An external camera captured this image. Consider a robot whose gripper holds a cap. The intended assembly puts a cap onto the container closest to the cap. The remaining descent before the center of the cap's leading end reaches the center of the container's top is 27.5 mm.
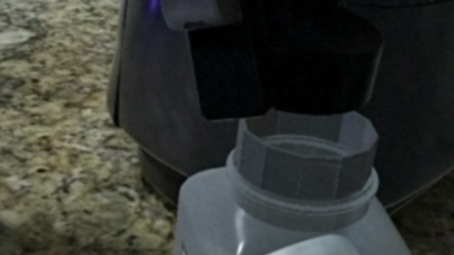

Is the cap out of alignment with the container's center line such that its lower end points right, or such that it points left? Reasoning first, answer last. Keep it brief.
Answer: Lower end at [285, 74]
10 mm back along its center line: [292, 45]
If it were straight, that would be at [289, 44]
The difference has a component of 2.7 px right
At about 3.24 px/mm, that's 2.7 / 3.24 = 0.8 mm
Its tail end leans asin(0.8 / 10) = 5° that way, so its lower end points left
=> left
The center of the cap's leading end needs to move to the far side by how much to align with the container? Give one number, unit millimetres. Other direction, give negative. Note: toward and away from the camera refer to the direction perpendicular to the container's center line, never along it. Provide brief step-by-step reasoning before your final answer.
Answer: Lower end at [285, 74], container at [309, 124]
Gap along the axis ≈ 27.5 mm
Pushed straight on, it lands at [273, 151]
Its miss has a component of 31.7 px to the near side
Scale that way ≈ 1.3 px/mm
Offset = 31.7 / 1.3 = 24.4 mm
=> 24.4
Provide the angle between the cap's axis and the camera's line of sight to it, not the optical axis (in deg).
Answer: 67°
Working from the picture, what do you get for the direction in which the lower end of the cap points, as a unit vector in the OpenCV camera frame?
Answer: [-0.25, 0.91, 0.33]
